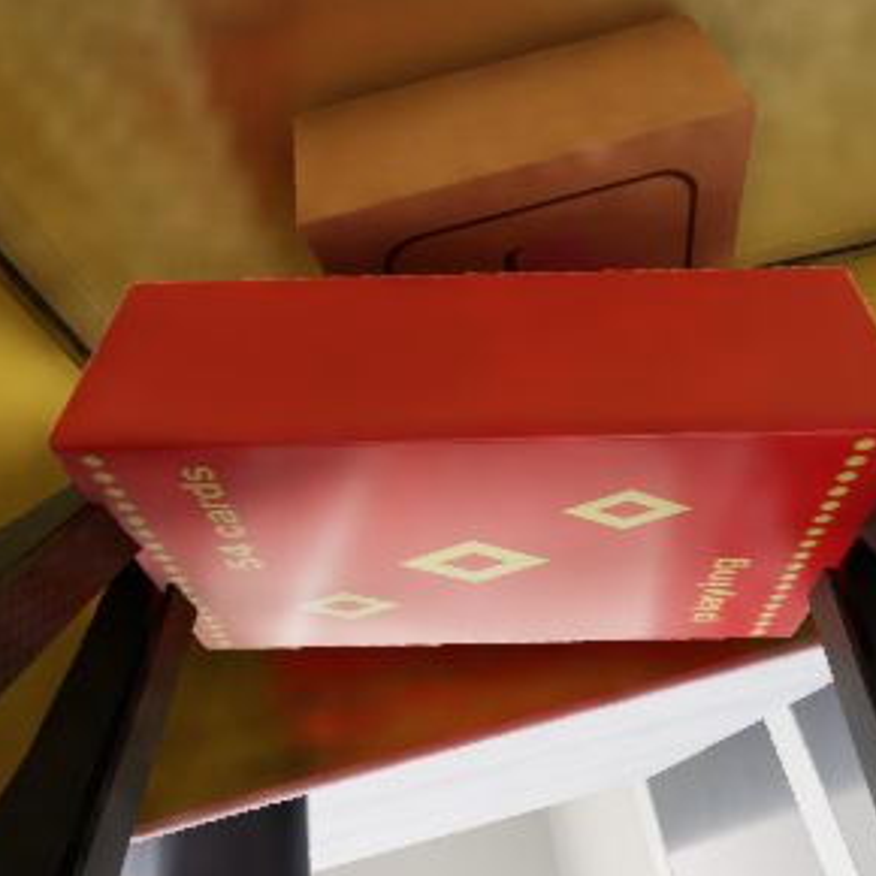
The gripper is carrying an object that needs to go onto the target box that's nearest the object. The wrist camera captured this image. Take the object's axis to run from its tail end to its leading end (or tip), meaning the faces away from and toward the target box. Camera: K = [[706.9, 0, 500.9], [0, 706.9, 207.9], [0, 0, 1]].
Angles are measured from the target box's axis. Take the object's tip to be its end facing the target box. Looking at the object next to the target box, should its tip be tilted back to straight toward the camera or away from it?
Its tip should be tilted back toward the camera.

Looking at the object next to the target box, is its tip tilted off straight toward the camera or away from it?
Its tip is tilted off away from the camera.

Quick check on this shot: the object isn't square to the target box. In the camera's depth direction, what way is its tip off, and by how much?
Away from the camera, 8°

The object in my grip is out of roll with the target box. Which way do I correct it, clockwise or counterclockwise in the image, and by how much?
Counterclockwise, by 8°.

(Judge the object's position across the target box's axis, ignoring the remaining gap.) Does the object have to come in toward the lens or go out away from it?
in

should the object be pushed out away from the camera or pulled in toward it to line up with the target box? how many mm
pulled in toward the camera, 2.4 mm

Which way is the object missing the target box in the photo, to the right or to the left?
It's missing it to the left.

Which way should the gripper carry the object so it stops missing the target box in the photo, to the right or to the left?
It should carry it to the right.

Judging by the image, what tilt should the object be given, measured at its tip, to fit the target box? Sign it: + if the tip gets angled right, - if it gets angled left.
-11°
